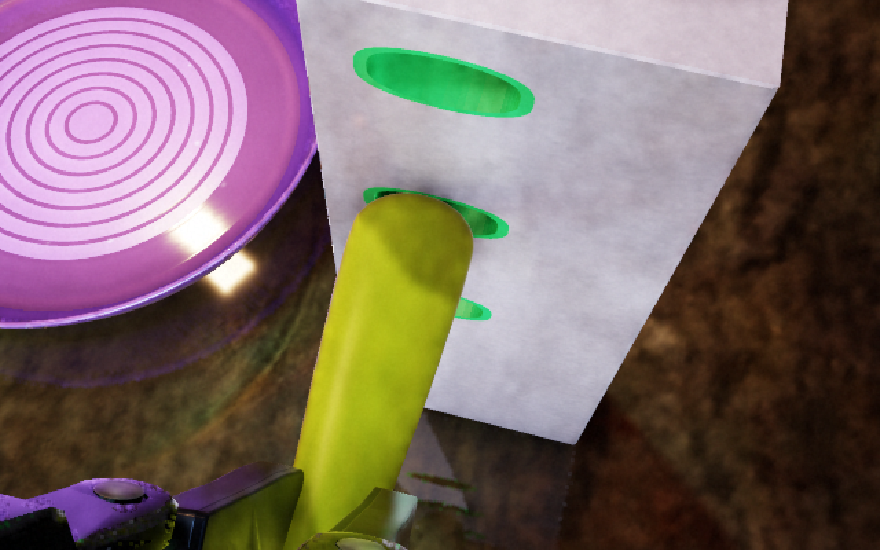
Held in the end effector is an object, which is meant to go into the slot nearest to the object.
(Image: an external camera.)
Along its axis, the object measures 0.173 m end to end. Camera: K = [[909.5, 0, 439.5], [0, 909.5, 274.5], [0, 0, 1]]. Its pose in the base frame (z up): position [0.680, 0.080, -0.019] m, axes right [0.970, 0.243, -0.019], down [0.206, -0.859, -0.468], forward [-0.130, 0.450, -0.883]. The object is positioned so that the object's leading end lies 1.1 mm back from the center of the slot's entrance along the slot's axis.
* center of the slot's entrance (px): (435, 213)
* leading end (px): (424, 198)
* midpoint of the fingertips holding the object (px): (324, 548)
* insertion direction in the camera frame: [0.24, -0.86, 0.45]
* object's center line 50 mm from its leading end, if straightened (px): (348, 445)
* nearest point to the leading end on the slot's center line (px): (434, 218)
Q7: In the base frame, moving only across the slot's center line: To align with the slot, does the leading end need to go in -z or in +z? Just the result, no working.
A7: -z
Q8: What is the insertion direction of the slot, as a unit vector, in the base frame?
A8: [0.00, 1.00, 0.00]
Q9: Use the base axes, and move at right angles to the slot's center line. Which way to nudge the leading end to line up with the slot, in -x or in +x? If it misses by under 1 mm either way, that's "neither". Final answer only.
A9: +x
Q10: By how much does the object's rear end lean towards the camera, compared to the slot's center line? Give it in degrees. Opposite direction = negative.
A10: +7
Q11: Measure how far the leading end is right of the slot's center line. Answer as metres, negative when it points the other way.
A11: -0.0029
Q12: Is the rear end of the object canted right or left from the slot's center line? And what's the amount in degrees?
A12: 0°
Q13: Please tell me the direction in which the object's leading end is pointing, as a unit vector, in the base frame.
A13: [-0.03, 0.99, -0.11]
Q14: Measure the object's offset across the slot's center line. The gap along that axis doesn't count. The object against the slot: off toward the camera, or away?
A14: toward the camera
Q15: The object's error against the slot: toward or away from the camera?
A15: Toward
